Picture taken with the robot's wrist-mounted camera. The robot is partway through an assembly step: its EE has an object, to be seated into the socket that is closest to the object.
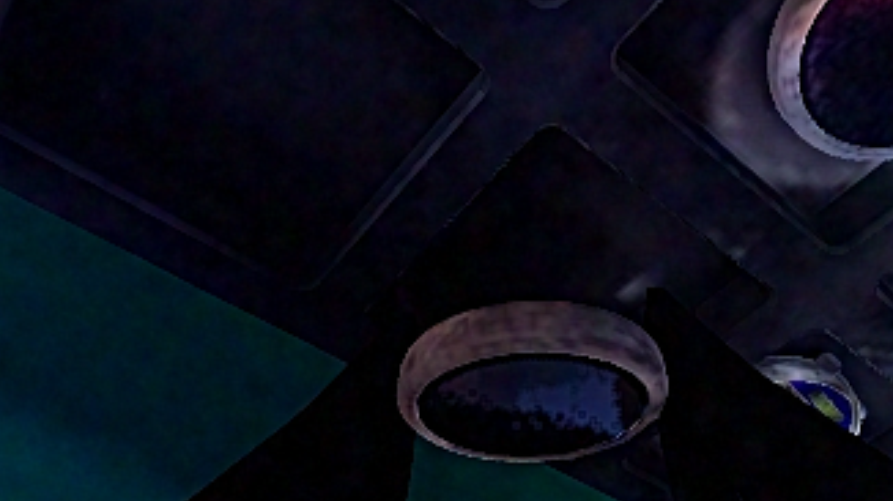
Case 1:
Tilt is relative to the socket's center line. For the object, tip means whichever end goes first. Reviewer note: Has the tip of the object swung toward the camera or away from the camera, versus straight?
The tip has swung 13° toward the camera.
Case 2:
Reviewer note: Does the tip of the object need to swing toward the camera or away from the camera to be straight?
The tip needs to swing 13° away from the camera.
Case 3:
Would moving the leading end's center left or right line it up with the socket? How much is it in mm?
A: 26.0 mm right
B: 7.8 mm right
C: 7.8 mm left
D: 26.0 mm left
B
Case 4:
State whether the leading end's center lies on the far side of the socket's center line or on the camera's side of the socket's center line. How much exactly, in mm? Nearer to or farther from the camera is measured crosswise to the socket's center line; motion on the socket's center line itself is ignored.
4.8 mm to the camera's side
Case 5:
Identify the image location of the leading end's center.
(532, 365)
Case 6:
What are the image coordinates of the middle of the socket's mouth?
(569, 310)
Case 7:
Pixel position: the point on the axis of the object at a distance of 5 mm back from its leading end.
(533, 393)
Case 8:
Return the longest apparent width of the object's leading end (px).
253
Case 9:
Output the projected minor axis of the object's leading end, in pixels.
127
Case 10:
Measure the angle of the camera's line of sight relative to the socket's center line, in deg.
45
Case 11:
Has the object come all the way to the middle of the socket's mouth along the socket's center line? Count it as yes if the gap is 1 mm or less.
No
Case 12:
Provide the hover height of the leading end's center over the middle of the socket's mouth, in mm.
17.4
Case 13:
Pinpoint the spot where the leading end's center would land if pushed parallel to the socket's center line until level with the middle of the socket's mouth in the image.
(530, 295)
